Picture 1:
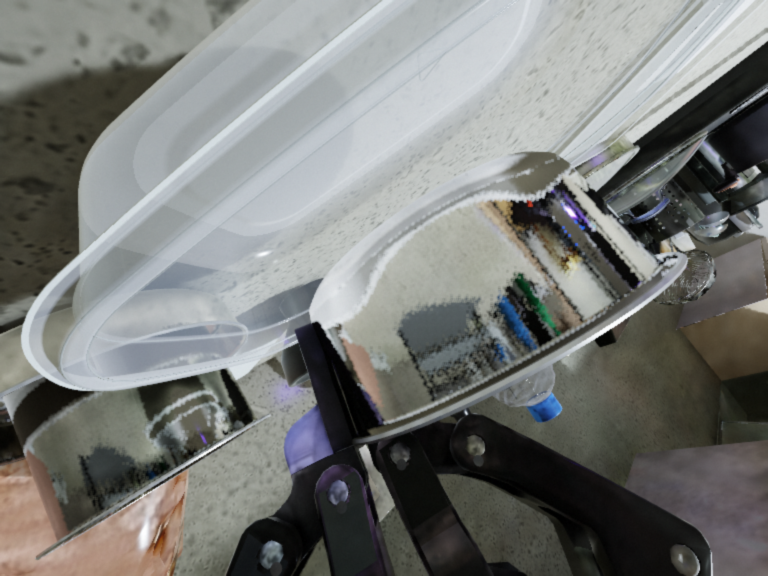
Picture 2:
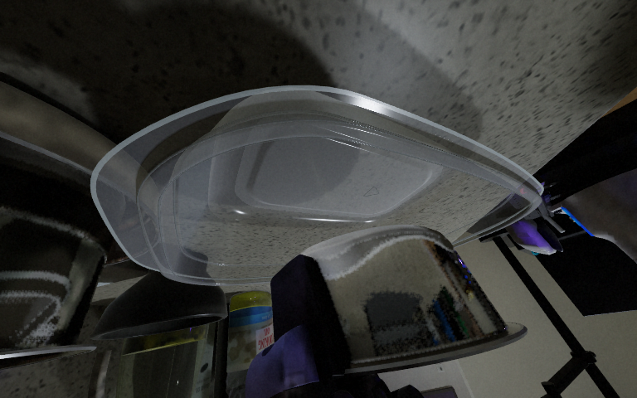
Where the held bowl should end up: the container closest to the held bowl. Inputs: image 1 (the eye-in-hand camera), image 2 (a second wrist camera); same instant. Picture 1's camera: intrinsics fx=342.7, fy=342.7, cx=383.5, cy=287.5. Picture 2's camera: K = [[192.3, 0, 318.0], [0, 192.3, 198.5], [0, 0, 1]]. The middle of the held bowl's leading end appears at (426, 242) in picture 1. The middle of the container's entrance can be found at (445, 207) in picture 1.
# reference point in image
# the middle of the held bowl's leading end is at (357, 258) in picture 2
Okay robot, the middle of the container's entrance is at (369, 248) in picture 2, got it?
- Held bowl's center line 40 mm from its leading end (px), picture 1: (489, 340)
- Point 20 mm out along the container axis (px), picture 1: (478, 253)
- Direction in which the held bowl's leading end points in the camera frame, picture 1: [-0.50, -0.84, 0.19]
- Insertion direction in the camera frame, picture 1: [-0.53, -0.83, 0.17]
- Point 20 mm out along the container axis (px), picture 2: (380, 280)
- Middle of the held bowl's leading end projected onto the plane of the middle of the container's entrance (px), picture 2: (354, 248)
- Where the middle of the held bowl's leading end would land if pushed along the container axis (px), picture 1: (416, 228)

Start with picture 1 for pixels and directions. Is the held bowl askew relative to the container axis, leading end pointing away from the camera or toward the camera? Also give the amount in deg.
Away, 1°

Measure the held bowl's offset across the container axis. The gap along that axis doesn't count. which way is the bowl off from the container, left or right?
left

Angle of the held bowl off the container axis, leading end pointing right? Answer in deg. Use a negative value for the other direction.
2

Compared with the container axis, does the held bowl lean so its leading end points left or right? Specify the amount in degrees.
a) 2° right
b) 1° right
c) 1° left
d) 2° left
a

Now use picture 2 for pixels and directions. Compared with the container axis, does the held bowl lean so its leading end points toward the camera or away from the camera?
Away
